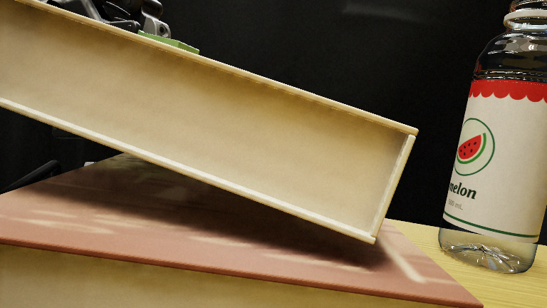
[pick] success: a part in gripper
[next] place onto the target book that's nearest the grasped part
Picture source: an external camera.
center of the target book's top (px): [235, 180]
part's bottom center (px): [229, 137]
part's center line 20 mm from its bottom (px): [239, 108]
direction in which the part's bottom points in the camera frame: [-0.32, 0.94, 0.15]
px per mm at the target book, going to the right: 1.6
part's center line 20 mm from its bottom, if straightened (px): [234, 106]
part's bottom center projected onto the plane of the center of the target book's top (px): [223, 176]

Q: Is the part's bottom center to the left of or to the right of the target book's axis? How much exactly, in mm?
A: 8 mm left

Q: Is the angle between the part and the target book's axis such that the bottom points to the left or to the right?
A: left

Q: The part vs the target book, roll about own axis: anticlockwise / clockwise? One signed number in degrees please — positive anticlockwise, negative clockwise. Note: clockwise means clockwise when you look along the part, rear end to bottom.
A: -10

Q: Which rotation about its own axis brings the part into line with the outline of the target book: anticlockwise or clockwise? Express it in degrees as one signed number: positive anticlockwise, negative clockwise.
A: 10

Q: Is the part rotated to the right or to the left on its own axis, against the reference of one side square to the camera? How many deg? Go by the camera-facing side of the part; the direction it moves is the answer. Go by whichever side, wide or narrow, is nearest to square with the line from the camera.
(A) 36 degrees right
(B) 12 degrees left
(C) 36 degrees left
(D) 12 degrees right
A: B

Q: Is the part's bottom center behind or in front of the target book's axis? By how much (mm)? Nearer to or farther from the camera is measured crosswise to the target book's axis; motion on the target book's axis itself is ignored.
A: Unclear from this view: somewhere between 3 mm in front and 11 mm behind. I'd look again from closer, or from another side.

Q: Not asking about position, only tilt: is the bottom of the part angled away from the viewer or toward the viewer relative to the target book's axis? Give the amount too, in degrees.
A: 3 degrees away

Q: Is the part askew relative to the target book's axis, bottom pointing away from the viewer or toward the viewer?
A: away
